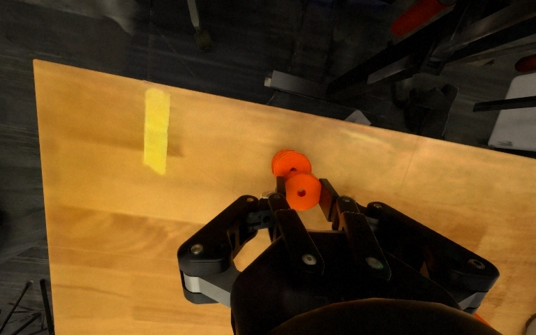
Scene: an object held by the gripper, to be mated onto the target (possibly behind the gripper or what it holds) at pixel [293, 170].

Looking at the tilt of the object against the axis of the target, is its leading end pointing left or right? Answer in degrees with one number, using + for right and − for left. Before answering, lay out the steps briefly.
Leading end at (300, 188)
10 mm back along its center line: (301, 193)
If it were straight, that would be at (303, 191)
The difference has a component of 1.0 px left
At about 1.11 px/mm, that's 1.0 / 1.11 = 0.9 mm
Its back end leans asin(0.9 / 10) = 5° that way, so its leading end points right
Answer: +5

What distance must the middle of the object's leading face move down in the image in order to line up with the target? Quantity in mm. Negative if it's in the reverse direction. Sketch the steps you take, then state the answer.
Leading end at (300, 188), target at (293, 170)
Gap along the axis ≈ 10.4 mm
Pushed straight on, it lands at (298, 184)
Its miss has a component of 13.8 px down in the image
Scale that way ≈ 0.97 px/mm
Offset = 13.8 / 0.97 = 14.2 mm
Answer: -14.2
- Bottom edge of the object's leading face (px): (299, 205)
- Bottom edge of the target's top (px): (292, 188)
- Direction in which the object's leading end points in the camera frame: [0.03, -0.35, 0.94]
